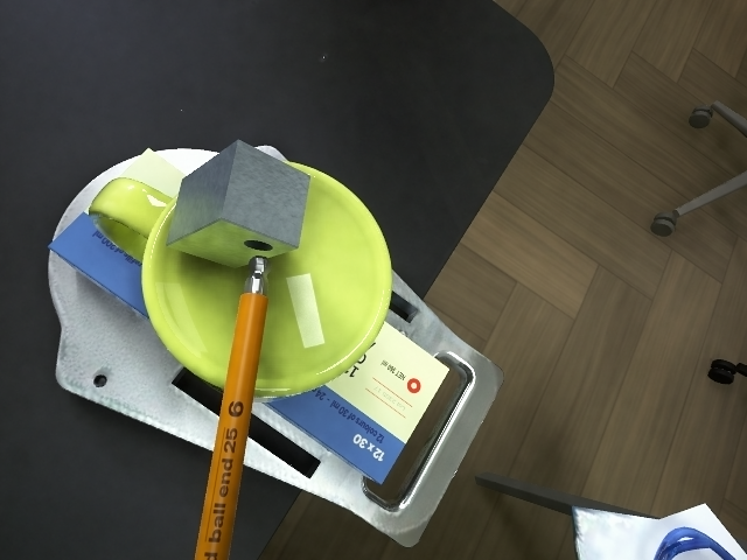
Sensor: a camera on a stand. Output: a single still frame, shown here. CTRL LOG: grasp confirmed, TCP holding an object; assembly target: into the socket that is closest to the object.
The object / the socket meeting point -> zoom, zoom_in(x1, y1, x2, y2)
zoom_in(200, 210, 330, 340)
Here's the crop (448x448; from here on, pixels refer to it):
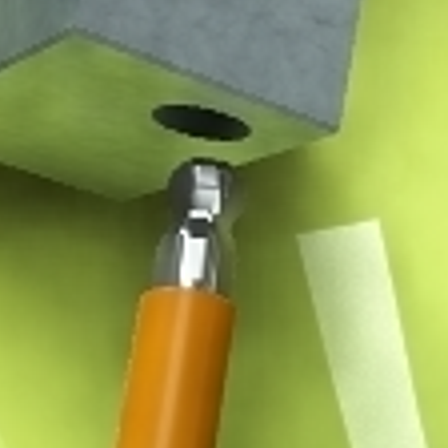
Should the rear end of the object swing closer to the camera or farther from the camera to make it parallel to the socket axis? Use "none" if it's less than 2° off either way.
Farther
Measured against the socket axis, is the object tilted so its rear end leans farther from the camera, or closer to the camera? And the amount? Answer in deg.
Closer, 5°
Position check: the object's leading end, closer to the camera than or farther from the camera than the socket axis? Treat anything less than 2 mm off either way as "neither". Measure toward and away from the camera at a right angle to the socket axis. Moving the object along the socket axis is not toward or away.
neither
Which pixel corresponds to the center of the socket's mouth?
[201, 123]
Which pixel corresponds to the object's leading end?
[211, 167]
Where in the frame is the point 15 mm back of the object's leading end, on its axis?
[182, 341]
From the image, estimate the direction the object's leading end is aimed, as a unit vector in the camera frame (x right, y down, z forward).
[0.07, -0.93, 0.35]
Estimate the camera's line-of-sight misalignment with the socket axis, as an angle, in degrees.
72°
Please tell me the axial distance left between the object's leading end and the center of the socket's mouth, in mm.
3.4 mm
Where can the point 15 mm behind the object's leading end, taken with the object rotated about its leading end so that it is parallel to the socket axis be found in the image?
[178, 344]
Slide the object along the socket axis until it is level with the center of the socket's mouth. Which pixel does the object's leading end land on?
[218, 128]
